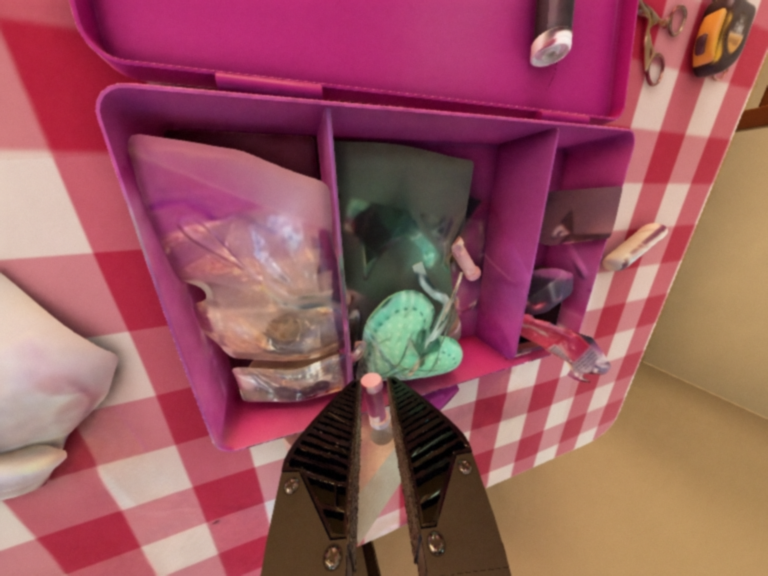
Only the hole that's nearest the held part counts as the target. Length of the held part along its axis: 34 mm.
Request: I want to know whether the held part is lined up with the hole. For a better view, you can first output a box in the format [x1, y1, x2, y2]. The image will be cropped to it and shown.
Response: [330, 360, 450, 480]
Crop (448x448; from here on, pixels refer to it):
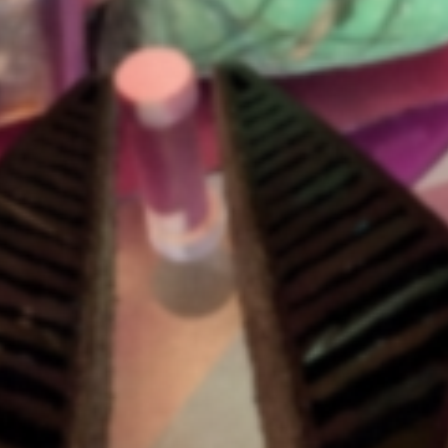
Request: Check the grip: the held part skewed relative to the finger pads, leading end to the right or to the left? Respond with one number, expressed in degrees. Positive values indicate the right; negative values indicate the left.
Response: 4
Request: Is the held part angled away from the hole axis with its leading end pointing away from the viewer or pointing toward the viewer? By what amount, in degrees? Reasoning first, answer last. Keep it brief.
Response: If it were straight, the held part would be seen about 40° from end-on
It's seen about 41° from end-on
Its rear end leans 41 - 40 = 1° away from the viewer, so its leading end points toward the viewer
So: 1 deg toward
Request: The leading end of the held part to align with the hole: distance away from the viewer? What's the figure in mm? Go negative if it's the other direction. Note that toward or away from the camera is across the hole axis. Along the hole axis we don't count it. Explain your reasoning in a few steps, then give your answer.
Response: Leading end at [187, 231], hole at [194, 277]
Gap along the axis ≈ 16.4 mm
Pushed straight in, it lands at [197, 300]
Its miss has a component of 23.0 px toward the viewer
Scale that way ≈ 5.34 px/mm
Offset = 23.0 / 5.34 = 4.3 mm
So: 4.3
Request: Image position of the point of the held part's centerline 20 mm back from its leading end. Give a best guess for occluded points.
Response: [173, 138]
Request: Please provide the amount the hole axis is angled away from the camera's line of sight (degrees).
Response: 38
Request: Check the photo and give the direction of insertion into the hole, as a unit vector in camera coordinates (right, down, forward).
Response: [0.11, 0.92, 0.37]
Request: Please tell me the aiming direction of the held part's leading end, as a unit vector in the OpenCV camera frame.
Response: [0.10, 0.93, 0.36]
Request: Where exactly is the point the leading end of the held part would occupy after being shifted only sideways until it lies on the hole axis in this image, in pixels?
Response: [183, 209]
